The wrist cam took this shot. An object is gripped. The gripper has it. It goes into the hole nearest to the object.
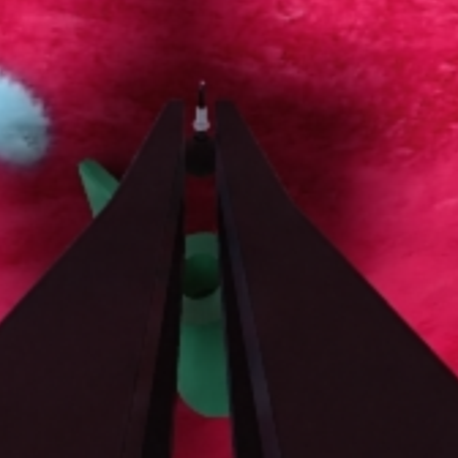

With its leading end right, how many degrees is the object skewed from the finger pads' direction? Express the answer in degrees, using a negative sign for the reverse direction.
-2
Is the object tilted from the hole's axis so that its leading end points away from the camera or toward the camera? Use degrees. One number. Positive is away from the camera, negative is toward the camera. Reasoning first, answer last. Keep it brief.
Leading end at (200, 174)
10 mm back along its center line: (201, 123)
If it were straight, that would be at (191, 132)
The difference has a component of 8.6 px away from the camera
At about 3.83 px/mm, that's 8.6 / 3.83 = 2.2 mm
Its tail end leans asin(2.2 / 10) = 13° that way, so its leading end points toward the camera
So: -13
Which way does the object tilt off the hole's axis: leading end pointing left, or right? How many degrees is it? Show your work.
Leading end at (200, 174)
10 mm back along its center line: (201, 123)
If it were straight, that would be at (191, 132)
The difference has a component of 11.7 px right
At about 5.61 px/mm, that's 11.7 / 5.61 = 2.1 mm
Its tail end leans asin(2.1 / 10) = 12° that way, so its leading end points left
So: 12° left
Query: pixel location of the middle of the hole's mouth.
(199, 275)
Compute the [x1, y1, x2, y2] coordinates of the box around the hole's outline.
[175, 253, 223, 299]
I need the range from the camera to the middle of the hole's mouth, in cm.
13.3 cm
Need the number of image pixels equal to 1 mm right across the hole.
5.0
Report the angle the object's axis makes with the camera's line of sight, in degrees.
59
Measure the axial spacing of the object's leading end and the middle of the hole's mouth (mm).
25.8
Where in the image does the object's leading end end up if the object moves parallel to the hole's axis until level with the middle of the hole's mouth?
(219, 269)
